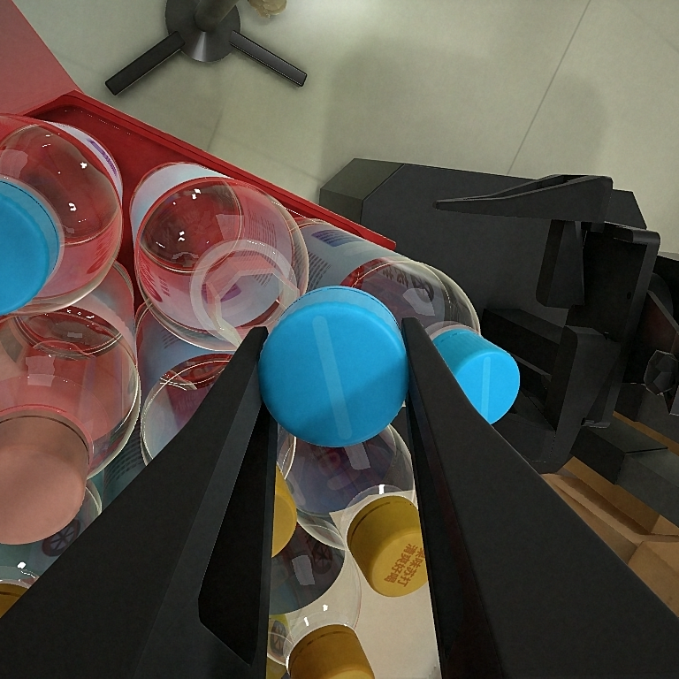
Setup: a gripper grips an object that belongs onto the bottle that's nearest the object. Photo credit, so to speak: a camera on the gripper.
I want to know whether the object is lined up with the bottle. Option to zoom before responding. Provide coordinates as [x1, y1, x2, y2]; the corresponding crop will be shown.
[160, 200, 500, 540]
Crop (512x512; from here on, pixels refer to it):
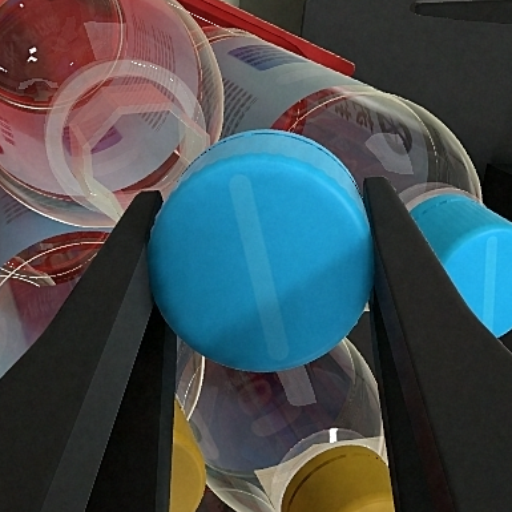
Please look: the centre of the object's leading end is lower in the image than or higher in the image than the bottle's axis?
Lower
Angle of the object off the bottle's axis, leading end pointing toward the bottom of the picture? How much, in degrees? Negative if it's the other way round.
7
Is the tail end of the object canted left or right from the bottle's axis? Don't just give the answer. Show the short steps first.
Leading end at (266, 228)
20 mm back along its center line: (259, 268)
If it were straight, that would be at (321, 283)
The difference has a component of 57.0 px left
At about 7.47 px/mm, that's 57.0 / 7.47 = 7.6 mm
Its tail end leans asin(7.6 / 20) = 22° that way, so its leading end points right
Final answer: Left
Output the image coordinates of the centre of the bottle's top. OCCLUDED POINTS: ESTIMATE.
(149, 166)
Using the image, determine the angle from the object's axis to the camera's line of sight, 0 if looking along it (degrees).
15°
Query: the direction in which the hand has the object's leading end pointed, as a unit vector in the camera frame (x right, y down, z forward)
[0.04, -0.23, 0.97]
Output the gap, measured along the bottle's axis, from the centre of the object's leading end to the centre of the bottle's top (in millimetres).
31.1 mm
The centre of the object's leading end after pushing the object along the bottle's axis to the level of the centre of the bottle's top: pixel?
(207, 169)
